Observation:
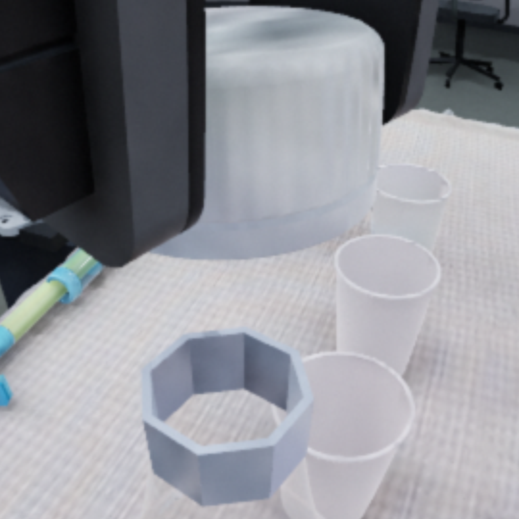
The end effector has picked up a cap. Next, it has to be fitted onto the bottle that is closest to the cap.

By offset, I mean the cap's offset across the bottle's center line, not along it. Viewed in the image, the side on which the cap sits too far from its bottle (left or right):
Right

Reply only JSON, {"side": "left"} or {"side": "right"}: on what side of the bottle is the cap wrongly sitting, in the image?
{"side": "right"}

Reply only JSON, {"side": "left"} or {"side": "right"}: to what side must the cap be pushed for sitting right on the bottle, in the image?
{"side": "left"}

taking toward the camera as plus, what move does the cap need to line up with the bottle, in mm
-2 mm

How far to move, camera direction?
2 mm away from the camera.
